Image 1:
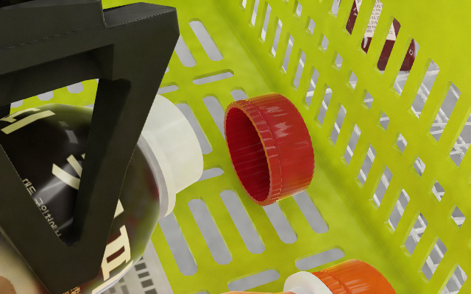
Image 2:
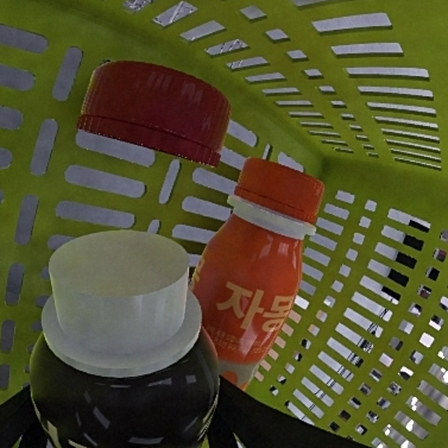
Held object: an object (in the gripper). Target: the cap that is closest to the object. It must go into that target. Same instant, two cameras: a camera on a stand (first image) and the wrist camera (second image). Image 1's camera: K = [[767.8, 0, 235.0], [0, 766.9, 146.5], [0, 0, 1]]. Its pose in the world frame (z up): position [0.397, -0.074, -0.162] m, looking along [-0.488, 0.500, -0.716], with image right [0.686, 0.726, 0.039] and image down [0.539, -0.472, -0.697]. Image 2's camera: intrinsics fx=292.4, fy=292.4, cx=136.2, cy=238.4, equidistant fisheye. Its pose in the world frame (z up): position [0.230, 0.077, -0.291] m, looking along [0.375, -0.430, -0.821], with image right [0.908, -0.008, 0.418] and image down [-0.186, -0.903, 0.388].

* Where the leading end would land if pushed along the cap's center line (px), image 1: [241, 117]
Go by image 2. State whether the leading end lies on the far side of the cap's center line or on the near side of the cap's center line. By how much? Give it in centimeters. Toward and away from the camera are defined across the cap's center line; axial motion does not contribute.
1.4 cm to the near side
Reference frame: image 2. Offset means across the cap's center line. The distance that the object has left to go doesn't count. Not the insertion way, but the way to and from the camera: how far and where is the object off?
14 mm too close to the camera
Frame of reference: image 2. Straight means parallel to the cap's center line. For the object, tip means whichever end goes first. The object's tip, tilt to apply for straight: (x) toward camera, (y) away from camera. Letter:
y
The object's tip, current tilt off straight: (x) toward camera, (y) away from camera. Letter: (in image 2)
x
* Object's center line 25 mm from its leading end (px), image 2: [122, 334]
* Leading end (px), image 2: [118, 256]
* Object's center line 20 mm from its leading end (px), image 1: [123, 165]
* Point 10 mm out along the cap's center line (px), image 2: [136, 182]
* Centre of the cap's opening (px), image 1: [246, 154]
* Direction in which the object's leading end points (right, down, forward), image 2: [-0.01, -0.92, -0.40]
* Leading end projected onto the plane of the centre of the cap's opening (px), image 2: [149, 146]
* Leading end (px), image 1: [170, 138]
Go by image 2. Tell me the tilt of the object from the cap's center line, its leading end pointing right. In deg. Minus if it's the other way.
-15
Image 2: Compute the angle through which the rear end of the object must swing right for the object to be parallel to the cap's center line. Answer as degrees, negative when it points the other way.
-15
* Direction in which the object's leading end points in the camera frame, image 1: [0.73, -0.45, 0.51]
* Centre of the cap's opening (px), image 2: [146, 147]
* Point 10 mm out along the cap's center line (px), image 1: [221, 162]
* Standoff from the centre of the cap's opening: 2.7 cm
